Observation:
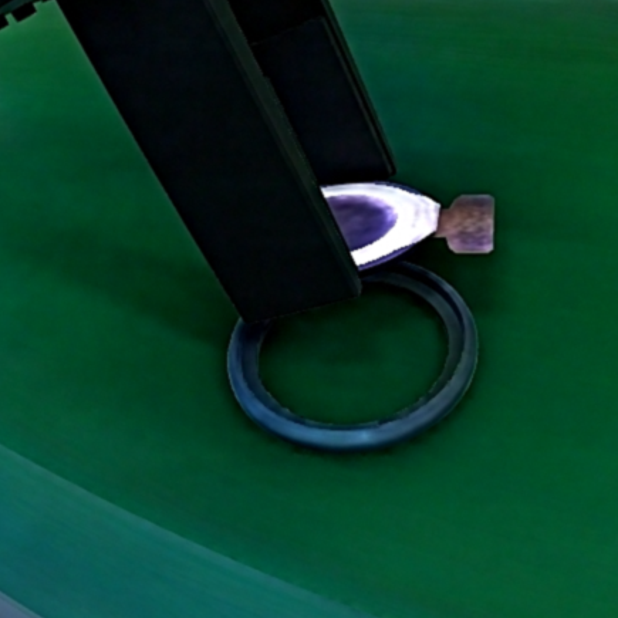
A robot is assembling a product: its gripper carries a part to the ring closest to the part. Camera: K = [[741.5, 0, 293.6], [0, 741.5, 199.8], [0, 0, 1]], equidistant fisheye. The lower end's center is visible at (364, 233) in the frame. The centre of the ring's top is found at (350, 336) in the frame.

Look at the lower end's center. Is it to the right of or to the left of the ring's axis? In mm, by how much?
5.6 mm right

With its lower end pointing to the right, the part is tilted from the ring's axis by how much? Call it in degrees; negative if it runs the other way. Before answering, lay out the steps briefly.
Lower end at (364, 233)
10 mm back along its center line: (357, 190)
If it were straight, that would be at (359, 195)
The difference has a component of 1.9 px to the left
At about 4.91 px/mm, that's 1.9 / 4.91 = 0.4 mm
Its top leans asin(0.4 / 10) = 2° that way, so its lower end points to the right
So: 2

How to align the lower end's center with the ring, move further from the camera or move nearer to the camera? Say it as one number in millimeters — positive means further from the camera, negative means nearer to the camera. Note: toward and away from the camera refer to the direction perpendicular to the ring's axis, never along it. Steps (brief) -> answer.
Lower end at (364, 233), ring at (350, 336)
Gap along the axis ≈ 7.4 mm
Pushed straight on, it lands at (367, 259)
Its miss has a component of 73.6 px further from the camera
Scale that way ≈ 3.38 px/mm
Offset = 73.6 / 3.38 = 21.8 mm
So: -21.8

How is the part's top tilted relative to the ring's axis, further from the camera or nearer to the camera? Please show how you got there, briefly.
Lower end at (364, 233)
10 mm back along its center line: (357, 190)
If it were straight, that would be at (359, 195)
The difference has a component of 6.2 px further from the camera
At about 2.91 px/mm, that's 6.2 / 2.91 = 2.1 mm
Its top leans asin(2.1 / 10) = 12° that way, so its lower end points nearer to the camera
So: Further
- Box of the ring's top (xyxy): [227, 253, 476, 440]
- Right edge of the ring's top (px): (475, 318)
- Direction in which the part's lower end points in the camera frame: [0.19, 0.90, 0.40]
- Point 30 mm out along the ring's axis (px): (331, 216)
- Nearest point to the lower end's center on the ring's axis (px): (346, 310)
